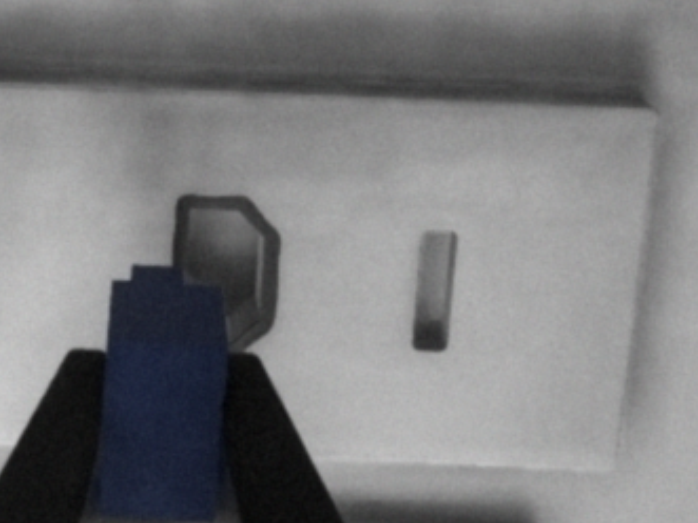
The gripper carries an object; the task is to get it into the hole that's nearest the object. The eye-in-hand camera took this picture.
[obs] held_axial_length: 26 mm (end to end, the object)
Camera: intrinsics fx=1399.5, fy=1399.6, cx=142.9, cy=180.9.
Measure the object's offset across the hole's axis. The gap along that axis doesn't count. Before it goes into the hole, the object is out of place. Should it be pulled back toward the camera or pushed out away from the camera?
Pulled back
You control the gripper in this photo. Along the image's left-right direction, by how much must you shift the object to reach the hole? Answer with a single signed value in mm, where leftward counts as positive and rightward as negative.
-8 mm
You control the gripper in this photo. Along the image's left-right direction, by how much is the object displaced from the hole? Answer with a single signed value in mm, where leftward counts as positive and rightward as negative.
+8 mm
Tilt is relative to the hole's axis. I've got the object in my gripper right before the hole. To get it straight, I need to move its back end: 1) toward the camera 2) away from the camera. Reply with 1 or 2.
1
